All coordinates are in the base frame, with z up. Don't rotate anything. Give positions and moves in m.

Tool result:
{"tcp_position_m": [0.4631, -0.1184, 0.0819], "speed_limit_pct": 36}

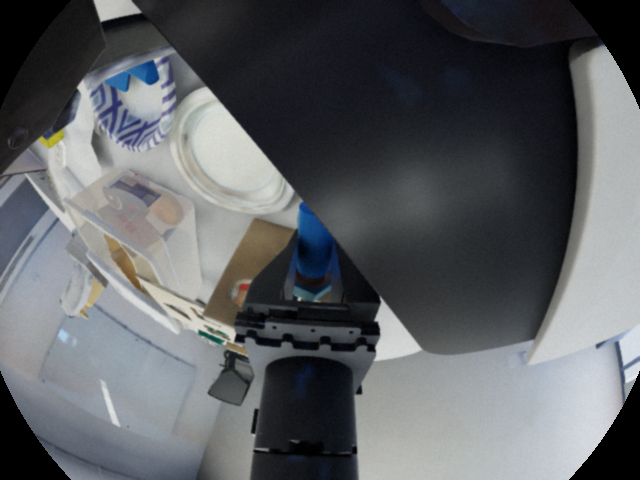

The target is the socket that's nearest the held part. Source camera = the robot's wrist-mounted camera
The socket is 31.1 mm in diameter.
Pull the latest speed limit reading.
36%

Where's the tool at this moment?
[0.4631, -0.1184, 0.0819]
